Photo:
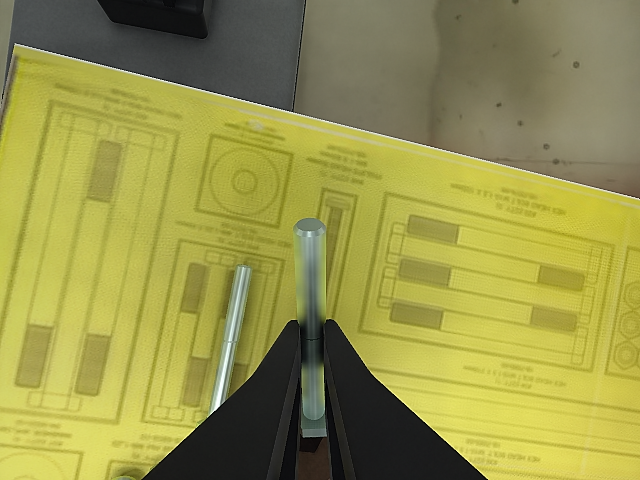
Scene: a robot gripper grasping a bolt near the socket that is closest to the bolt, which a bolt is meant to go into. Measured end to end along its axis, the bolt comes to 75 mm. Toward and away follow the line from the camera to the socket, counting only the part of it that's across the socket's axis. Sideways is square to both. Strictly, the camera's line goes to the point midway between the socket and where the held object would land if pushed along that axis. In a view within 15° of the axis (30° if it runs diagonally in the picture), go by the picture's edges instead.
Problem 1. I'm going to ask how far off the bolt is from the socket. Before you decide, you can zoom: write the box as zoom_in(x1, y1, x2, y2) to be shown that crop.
zoom_in(220, 260, 440, 480)
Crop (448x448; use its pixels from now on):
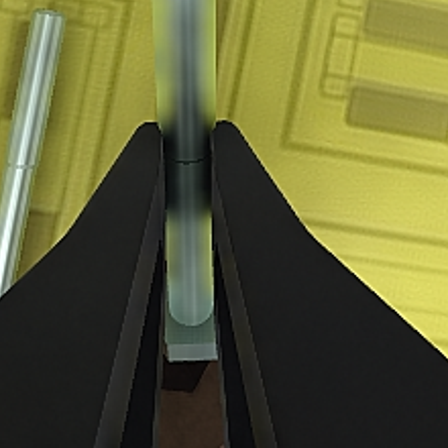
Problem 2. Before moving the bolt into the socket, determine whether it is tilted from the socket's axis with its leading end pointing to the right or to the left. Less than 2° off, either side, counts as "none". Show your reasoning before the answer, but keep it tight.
Leading end at [191, 324]
50 mm back along its center line: [186, 96]
If it were straight, that would be at [287, 106]
The difference has a component of 96.4 px to the left
At about 7.8 px/mm, that's 96.4 / 7.8 = 12.4 mm
Its tail end leans asin(12.4 / 50) = 14° that way, so its leading end points to the right
Final answer: Right
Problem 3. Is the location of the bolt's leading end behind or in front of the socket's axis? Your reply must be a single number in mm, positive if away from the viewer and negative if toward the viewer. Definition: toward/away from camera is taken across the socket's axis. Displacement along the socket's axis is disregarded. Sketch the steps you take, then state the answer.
Leading end at [191, 324], socket at [168, 348]
Gap along the axis ≈ 10.7 mm
Pushed straight in, it lands at [175, 360]
Its miss has a component of 7.2 px toward the viewer
Scale that way ≈ 5.44 px/mm
Offset = 7.2 / 5.44 = 1.3 mm
Final answer: -1.3
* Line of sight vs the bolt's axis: 32°
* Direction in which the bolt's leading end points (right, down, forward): [0.01, 0.83, 0.55]
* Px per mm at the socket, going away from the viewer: 5.4
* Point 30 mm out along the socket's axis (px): [214, 239]
